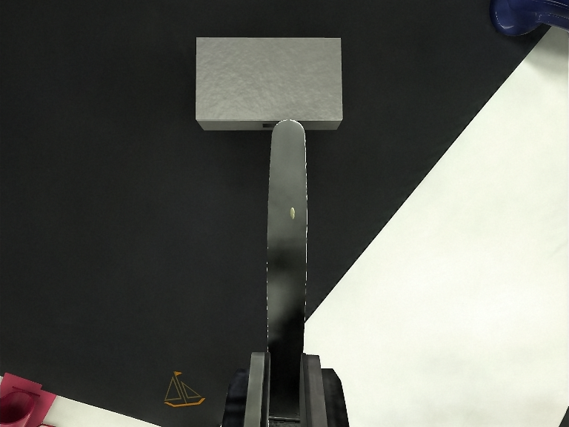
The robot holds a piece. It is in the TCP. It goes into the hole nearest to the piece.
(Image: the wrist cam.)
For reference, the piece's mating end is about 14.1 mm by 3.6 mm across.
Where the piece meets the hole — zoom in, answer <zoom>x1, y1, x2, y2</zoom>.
<zoom>210, 80, 360, 230</zoom>
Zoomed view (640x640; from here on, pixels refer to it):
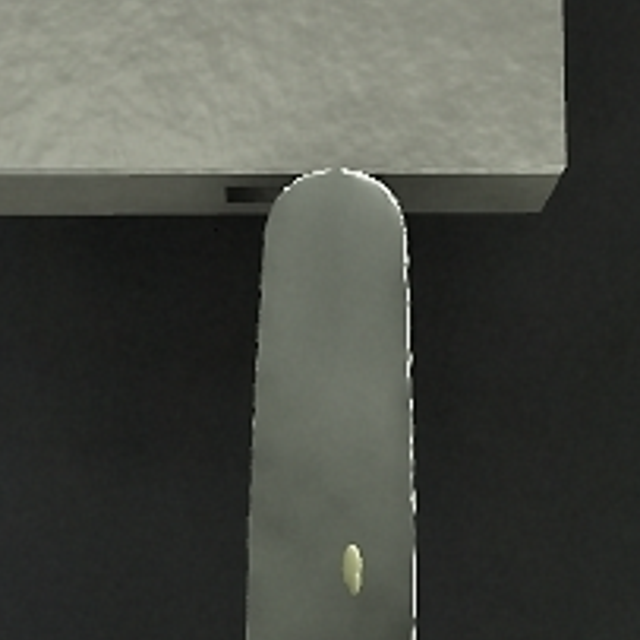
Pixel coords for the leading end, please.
[336, 175]
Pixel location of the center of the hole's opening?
[304, 194]
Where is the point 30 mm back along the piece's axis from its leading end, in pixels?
[334, 519]
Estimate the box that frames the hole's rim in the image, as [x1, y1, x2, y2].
[223, 185, 386, 203]
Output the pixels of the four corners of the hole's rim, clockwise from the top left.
[223, 186], [386, 185], [383, 202], [225, 203]
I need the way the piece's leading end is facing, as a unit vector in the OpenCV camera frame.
[0.01, -1.00, -0.04]
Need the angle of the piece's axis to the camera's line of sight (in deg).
75°
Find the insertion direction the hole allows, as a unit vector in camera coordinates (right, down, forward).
[-0.01, -1.00, 0.06]
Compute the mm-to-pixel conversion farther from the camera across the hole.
3.8
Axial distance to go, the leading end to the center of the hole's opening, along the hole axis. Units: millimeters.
1.2 mm
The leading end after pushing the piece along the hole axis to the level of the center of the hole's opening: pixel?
[336, 162]
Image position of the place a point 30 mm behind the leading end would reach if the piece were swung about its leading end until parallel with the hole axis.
[340, 517]
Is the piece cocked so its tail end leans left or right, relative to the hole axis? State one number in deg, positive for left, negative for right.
1
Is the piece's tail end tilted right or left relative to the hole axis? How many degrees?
Left, 1°
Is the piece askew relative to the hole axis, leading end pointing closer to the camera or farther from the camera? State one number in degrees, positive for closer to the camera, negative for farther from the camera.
6
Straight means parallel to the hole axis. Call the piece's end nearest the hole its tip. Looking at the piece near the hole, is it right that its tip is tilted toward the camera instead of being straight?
Yes
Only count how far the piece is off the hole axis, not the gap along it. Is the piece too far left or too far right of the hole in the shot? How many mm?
Right, 2.9 mm
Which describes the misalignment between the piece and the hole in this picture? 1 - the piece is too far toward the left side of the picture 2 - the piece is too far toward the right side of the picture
2
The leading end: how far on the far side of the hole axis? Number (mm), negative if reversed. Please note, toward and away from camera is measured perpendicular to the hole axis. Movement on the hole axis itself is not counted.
-7.9
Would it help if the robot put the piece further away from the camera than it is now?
Yes
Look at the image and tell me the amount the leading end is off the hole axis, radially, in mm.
8.4 mm
